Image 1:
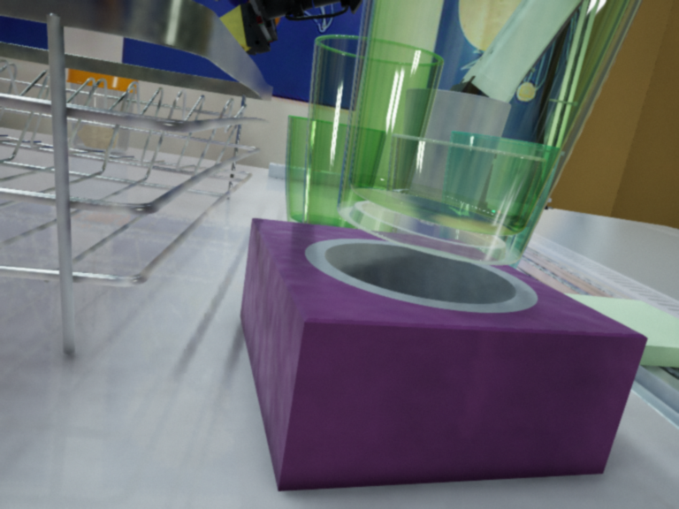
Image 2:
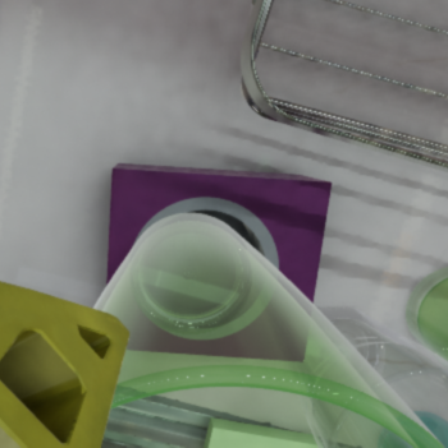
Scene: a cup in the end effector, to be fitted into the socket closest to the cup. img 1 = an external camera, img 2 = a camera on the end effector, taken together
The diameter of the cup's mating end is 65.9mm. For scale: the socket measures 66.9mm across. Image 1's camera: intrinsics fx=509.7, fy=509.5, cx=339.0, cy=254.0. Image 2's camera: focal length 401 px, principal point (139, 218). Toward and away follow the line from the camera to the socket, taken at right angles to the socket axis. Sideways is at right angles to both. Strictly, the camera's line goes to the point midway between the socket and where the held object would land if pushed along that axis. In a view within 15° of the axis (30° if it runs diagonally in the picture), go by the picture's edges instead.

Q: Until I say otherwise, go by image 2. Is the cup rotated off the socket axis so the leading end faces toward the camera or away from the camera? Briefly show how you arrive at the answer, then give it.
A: If it were straight, the cup would be seen about 19° from end-on
It's seen about 22° from end-on
Its rear end leans 22 - 19 = 3° away from the camera, so its leading end points toward the camera
So: toward
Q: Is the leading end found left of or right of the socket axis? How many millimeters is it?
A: left, 6.7 mm
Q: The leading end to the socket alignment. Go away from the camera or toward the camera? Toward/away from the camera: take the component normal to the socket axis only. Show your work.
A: Image 2: leading end at (189, 270), socket at (203, 271)
Image 1: leading end at (425, 233), socket at (418, 268)
Let g be the gap along the axis, d the offset away from image 2's camera, and s the offset to the right in image 2
s ≈ -6.7 mm
In image 2 it looks -2.9 mm out along the axis: 0.35 g + 0.94 d + 0.04 s = -2.9
In image 1 it looks 11.9 mm out along the axis: 0.97 g + 0.18 d + 0.15 s = 11.9
Solving: g = 14.8 mm, d = -8.3 mm
So: away
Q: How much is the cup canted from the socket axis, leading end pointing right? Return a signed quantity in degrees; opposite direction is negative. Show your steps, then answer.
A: Leading end at (189, 270)
50 mm back along its center line: (194, 320)
If it were straight, that would be at (202, 312)
The difference has a component of 9.4 px left
At about 2.65 px/mm, that's 9.4 / 2.65 = 3.5 mm
Its rear end leans asin(3.5 / 50) = 4° that way, so its leading end points right
So: 4
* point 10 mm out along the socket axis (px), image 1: (424, 241)
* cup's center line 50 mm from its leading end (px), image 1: (472, 74)
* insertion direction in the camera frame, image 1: [-0.16, 0.96, 0.24]
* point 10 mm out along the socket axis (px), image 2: (205, 277)
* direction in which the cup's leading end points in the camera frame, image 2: [0.08, -0.25, 0.96]
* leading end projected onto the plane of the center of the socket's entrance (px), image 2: (186, 261)
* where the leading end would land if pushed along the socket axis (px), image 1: (417, 276)
